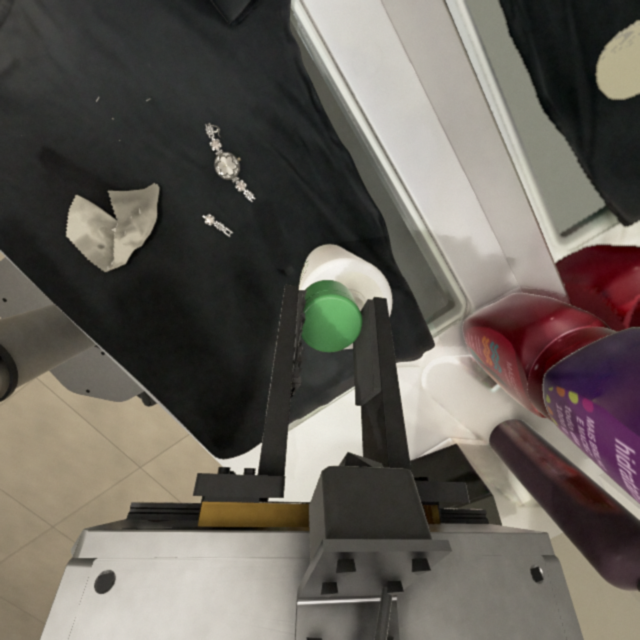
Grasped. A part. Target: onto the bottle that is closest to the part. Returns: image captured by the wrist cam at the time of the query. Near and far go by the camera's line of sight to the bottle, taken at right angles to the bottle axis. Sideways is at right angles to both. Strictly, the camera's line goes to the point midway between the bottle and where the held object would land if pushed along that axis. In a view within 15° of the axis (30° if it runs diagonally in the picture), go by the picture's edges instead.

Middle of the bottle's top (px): (349, 312)
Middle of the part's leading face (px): (326, 306)
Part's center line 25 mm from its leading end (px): (330, 325)
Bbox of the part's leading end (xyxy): [298, 279, 353, 331]
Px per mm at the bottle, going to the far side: 1.5
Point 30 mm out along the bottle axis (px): (357, 327)
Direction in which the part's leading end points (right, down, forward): [-0.07, -0.42, 0.90]
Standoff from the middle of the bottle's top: 17 mm
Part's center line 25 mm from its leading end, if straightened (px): (329, 318)
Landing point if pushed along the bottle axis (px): (324, 299)
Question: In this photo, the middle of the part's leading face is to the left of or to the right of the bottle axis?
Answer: Left
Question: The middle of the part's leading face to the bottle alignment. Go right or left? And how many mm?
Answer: Right, 11 mm
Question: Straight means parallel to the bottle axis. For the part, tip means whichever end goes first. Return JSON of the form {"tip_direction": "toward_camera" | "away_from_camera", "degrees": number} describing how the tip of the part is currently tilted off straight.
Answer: {"tip_direction": "toward_camera", "degrees": 8}
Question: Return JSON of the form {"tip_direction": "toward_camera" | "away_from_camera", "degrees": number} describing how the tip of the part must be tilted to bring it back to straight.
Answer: {"tip_direction": "away_from_camera", "degrees": 8}
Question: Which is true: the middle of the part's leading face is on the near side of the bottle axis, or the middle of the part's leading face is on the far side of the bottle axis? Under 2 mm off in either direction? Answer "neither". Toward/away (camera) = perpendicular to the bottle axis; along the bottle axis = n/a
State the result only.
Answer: Near side
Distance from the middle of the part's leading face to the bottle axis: 18 mm
